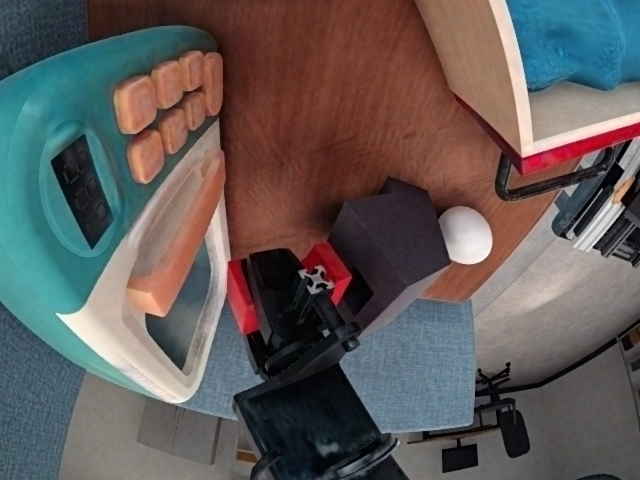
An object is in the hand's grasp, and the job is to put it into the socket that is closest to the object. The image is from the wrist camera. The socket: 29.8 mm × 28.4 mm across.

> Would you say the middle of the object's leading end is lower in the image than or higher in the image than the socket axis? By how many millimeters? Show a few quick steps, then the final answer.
Leading end at (332, 274), socket at (351, 287)
Gap along the axis ≈ 10.6 mm
Pushed straight in, it lands at (346, 269)
Its miss has a component of 18.3 px up in the image
Scale that way ≈ 1.62 px/mm
Offset = 18.3 / 1.62 = 11.3 mm
Final answer: higher, 11.3 mm

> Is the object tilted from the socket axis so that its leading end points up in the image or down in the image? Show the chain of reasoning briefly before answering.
Leading end at (332, 274)
50 mm back along its center line: (252, 295)
If it were straight, that would be at (253, 300)
The difference has a component of 5.0 px up in the image
At about 1.94 px/mm, that's 5.0 / 1.94 = 2.6 mm
Its rear end leans asin(2.6 / 50) = 3° that way, so its leading end points down in the image
Final answer: down

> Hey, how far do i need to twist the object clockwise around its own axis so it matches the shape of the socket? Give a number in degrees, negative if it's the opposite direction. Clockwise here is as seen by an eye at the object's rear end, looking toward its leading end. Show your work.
Across its leading end, its midline runs from (321, 258) to (344, 292)
Matched to the socket, that would run from (322, 256) to (343, 293)
So it's rolled about 6° counterclockwise
Final answer: 6

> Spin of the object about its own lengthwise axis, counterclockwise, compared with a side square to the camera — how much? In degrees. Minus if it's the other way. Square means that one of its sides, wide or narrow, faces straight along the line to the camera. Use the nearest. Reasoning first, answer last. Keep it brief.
Across its leading end, its midline runs from (321, 258) to (344, 292)
Square to the camera, that would run from (326, 252) to (338, 296)
So it's rolled about 32° counterclockwise
Final answer: 32

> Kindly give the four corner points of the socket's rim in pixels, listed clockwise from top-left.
(348, 255), (374, 294), (354, 316), (332, 281)

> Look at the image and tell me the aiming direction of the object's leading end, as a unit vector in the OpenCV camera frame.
[0.84, -0.16, 0.52]

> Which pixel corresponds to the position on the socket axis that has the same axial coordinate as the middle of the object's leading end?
(337, 292)
